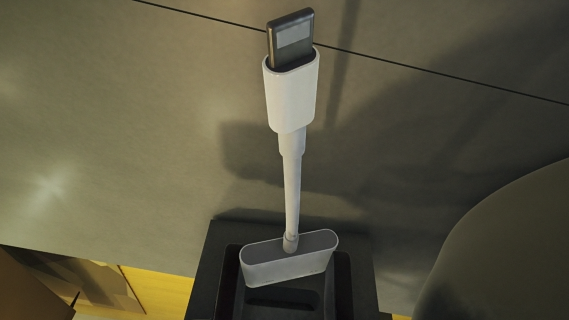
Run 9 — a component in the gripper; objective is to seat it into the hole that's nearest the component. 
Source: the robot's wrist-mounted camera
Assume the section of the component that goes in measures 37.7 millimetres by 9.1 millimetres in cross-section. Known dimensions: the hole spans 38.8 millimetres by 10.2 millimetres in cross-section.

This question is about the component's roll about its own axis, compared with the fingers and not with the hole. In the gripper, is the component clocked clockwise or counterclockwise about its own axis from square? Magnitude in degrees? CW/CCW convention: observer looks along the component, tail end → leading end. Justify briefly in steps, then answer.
Across its leading end, its midline runs from [243, 279] to [326, 261]
Square in the fingers, that would run from [243, 267] to [328, 273]
So it's rolled about 17° counterclockwise
Answer: Counterclockwise, 17°
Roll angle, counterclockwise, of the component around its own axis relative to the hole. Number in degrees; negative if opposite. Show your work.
Across its leading end, its midline runs from [243, 279] to [326, 261]
Matched to the hole, that would run from [243, 266] to [328, 274]
So it's rolled about 18° counterclockwise
Answer: 18
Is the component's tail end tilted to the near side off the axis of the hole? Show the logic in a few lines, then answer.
Leading end at [285, 270]
50 mm back along its center line: [294, 213]
If it were straight, that would be at [296, 205]
The difference has a component of 7.5 px to the near side
At about 2.67 px/mm, that's 7.5 / 2.67 = 2.8 mm
Its tail end leans asin(2.8 / 50) = 3° that way, so its leading end points to the far side
Answer: Yes
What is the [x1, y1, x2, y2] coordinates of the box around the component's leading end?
[243, 254, 326, 287]
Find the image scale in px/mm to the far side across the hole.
2.1
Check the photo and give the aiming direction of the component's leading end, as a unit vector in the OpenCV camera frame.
[-0.04, 0.61, 0.79]
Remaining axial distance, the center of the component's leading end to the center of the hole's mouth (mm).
25.5 mm
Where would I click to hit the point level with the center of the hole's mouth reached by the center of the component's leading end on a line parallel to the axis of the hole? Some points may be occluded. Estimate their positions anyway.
[282, 291]
